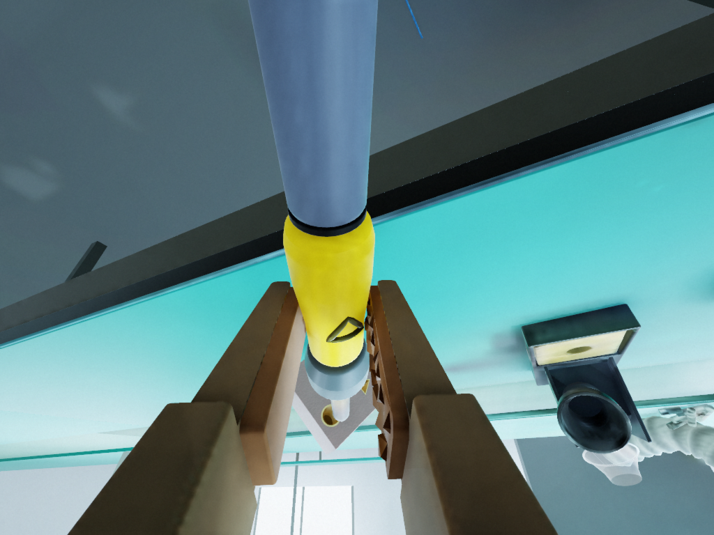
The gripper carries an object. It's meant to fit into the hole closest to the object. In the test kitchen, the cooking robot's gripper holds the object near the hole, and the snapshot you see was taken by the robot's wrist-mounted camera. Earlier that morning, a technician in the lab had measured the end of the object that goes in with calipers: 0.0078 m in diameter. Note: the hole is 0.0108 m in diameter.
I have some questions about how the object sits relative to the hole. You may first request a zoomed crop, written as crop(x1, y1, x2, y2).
crop(280, 380, 380, 480)
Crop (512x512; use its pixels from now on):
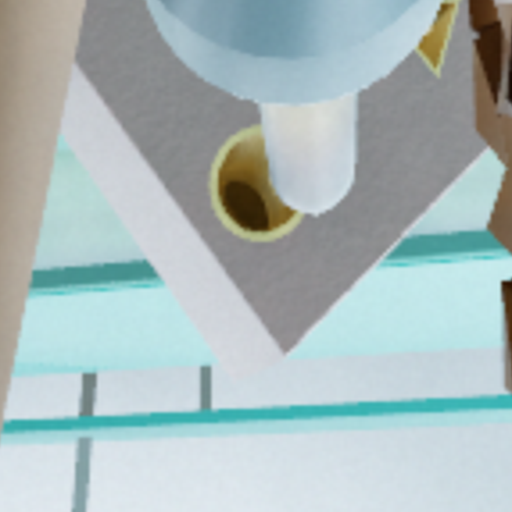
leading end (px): (315, 208)
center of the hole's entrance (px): (261, 182)
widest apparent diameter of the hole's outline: 99 px
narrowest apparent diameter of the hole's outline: 88 px
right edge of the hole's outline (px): (305, 183)
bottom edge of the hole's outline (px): (259, 232)
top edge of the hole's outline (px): (264, 133)
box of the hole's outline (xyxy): [217, 133, 305, 232]
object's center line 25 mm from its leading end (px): (310, 139)
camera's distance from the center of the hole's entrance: 19.8 cm
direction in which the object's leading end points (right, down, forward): [-0.03, 0.66, 0.75]
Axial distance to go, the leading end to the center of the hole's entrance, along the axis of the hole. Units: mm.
Unclear from nearly end-on: probably 17 to 38 mm. A look from the side would help.
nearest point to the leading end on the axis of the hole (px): (304, 127)
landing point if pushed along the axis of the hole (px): (269, 251)
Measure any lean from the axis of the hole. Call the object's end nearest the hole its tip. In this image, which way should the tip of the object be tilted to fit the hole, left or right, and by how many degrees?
Left, 10 degrees
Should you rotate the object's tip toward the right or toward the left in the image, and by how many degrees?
Toward the left, 10°
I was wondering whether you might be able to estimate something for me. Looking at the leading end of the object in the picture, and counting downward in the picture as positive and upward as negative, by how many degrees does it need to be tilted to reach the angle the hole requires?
-4°
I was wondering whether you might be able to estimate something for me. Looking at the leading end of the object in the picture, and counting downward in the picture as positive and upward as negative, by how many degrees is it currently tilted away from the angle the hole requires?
+4°
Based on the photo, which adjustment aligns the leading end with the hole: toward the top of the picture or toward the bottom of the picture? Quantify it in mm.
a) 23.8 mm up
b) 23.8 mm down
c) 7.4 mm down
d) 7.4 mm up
d
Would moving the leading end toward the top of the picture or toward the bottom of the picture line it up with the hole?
up
